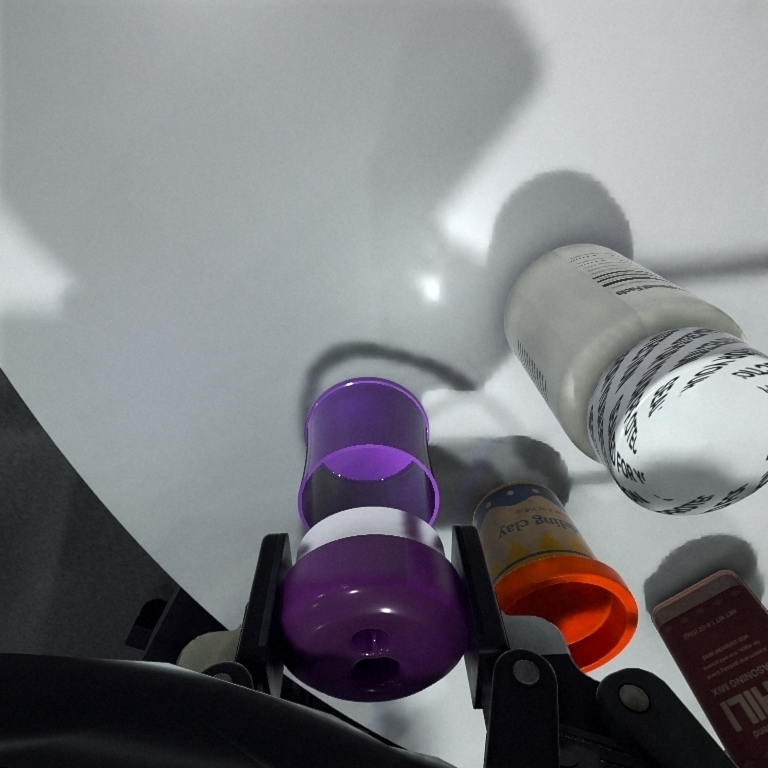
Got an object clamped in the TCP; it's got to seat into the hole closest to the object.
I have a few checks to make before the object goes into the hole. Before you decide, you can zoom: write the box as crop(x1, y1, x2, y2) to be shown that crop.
crop(180, 410, 500, 730)
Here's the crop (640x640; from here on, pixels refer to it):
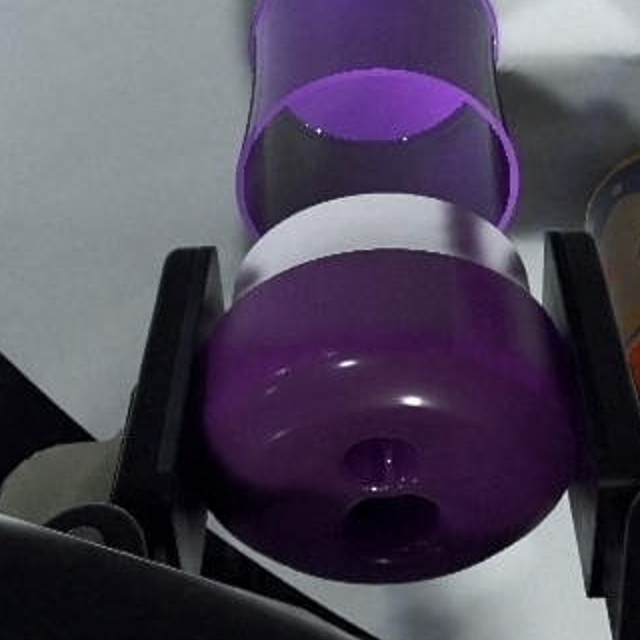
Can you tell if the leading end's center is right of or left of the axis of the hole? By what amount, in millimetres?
0.2 mm right
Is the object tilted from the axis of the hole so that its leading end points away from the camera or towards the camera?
Towards
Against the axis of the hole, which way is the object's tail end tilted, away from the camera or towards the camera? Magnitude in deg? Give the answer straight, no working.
5 degrees away
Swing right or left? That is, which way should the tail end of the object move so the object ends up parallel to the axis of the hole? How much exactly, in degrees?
0 degrees
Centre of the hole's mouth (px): (377, 188)
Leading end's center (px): (382, 301)
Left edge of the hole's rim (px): (243, 192)
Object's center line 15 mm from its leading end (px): (384, 399)
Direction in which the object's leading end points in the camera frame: [-0.04, -0.52, 0.85]
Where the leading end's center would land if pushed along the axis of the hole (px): (379, 190)
